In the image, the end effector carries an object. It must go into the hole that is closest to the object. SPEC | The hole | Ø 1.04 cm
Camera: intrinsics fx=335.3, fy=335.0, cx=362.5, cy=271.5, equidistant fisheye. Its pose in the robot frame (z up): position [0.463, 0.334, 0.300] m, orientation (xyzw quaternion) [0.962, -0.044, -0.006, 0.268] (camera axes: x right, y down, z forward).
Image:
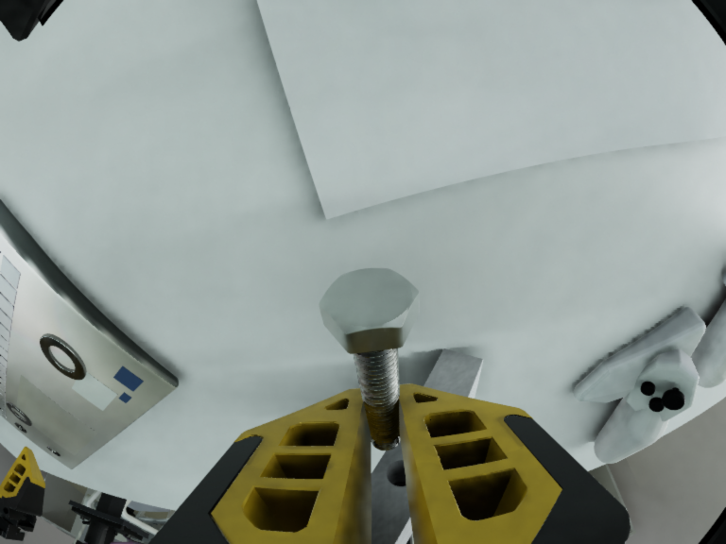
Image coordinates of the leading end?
(386, 438)
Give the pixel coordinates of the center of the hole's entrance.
(401, 473)
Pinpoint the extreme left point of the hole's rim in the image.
(386, 473)
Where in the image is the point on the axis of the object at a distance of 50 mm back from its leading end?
(373, 337)
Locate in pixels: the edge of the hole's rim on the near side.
(402, 486)
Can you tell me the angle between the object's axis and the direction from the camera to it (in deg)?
24 degrees
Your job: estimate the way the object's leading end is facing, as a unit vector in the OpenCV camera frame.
[0.10, 0.79, 0.61]
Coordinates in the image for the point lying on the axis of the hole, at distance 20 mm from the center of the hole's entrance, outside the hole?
(401, 446)
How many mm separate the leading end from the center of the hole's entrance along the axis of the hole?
15.9 mm
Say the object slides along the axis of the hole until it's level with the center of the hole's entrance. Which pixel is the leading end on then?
(387, 460)
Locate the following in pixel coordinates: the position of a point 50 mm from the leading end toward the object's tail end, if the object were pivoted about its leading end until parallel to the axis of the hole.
(376, 317)
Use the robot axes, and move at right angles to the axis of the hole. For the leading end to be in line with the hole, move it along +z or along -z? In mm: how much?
+z, 5.5 mm
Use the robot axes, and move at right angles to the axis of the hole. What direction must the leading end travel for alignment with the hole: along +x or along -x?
+x
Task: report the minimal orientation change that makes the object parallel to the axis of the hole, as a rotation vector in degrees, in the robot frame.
[-7, 0, -1]
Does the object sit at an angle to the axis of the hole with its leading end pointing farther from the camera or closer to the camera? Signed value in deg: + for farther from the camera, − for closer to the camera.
+7
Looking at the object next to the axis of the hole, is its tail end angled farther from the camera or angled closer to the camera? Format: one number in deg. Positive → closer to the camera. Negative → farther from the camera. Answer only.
+7
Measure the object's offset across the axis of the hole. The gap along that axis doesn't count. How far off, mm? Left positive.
4.6 mm
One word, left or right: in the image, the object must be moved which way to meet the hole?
right
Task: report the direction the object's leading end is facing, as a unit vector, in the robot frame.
[0.02, -0.99, -0.12]
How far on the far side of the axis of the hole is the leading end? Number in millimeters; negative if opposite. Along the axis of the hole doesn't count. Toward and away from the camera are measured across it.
+5.3
